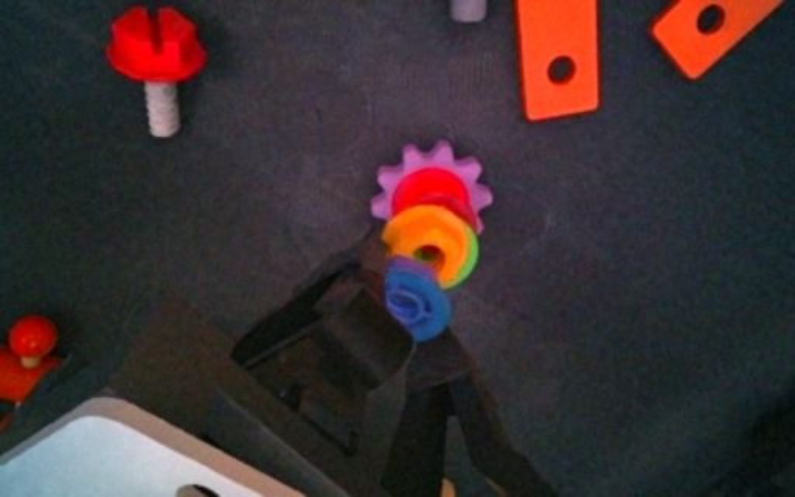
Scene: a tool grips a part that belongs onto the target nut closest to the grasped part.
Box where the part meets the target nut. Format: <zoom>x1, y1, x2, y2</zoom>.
<zoom>310, 190, 490, 370</zoom>
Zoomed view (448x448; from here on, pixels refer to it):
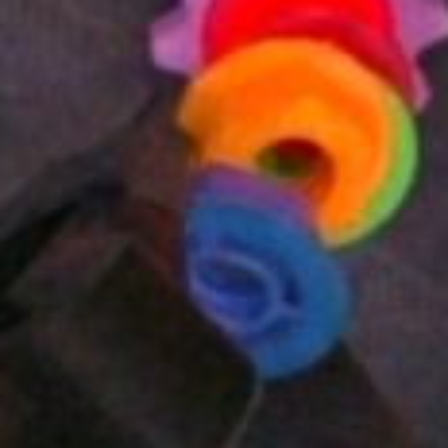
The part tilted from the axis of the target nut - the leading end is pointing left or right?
Right
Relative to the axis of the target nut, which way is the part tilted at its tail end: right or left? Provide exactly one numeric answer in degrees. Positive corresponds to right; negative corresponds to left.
-16
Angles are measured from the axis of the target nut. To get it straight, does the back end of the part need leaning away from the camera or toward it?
Toward the camera
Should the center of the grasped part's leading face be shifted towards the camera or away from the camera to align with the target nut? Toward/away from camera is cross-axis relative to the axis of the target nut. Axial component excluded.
Towards
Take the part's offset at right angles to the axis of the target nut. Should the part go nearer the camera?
Yes
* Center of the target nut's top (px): (292, 178)
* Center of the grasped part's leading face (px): (237, 234)
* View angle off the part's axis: 43°
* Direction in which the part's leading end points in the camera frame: [0.18, -0.62, 0.76]
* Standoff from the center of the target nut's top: 9.4 mm
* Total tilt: 18°
